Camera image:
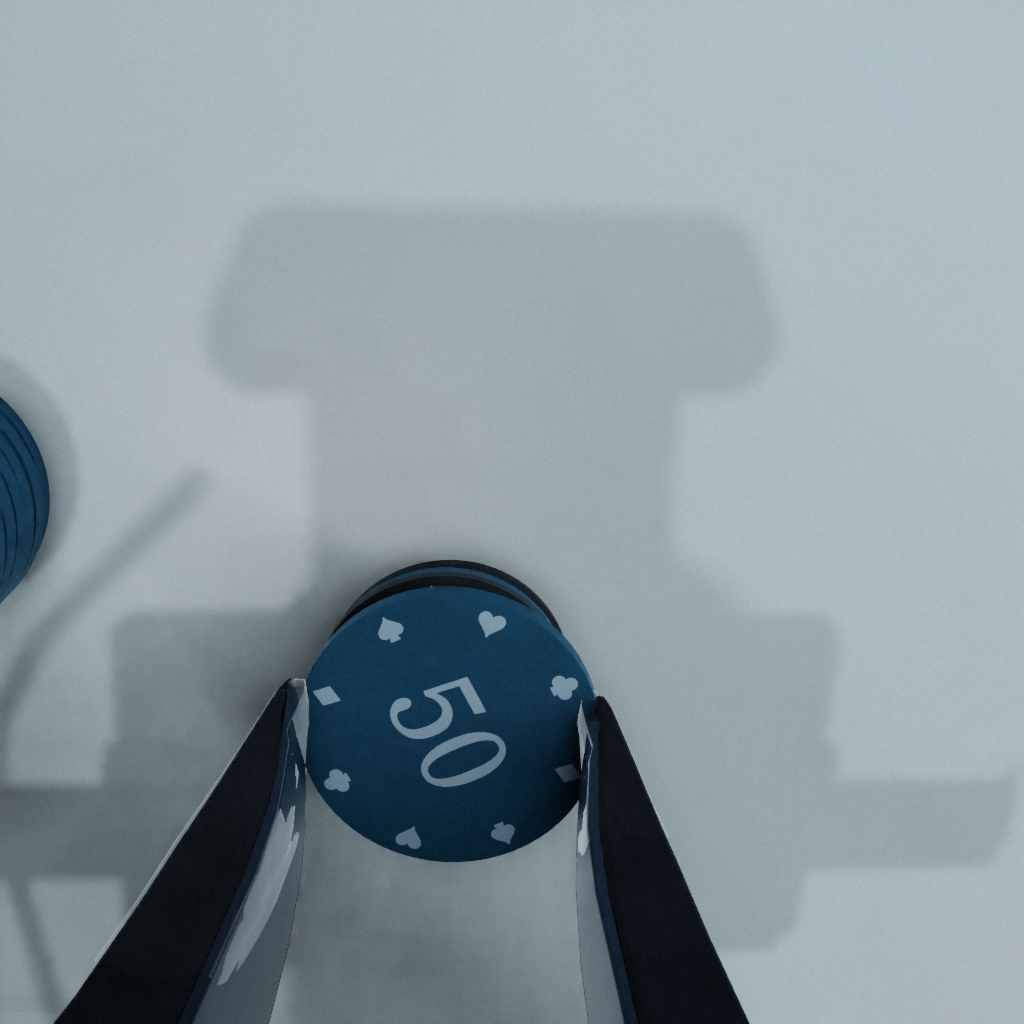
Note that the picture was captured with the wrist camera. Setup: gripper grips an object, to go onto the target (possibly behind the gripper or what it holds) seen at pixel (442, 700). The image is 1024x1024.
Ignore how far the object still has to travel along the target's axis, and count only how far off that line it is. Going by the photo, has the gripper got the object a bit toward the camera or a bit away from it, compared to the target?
A bit toward the camera, 5.3 mm.

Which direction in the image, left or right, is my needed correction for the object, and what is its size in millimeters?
Left, 1.0 mm

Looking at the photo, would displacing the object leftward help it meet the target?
Yes

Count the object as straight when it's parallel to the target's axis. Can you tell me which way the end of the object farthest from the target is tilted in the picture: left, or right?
Left

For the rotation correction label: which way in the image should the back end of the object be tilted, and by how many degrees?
Right, 5°

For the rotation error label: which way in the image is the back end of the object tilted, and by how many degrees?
Left, 5°

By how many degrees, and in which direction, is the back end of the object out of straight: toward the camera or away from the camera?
5°, away from the camera

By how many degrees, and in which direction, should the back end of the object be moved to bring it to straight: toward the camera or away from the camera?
5°, toward the camera

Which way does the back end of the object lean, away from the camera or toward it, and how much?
Away from the camera, 5 degrees.
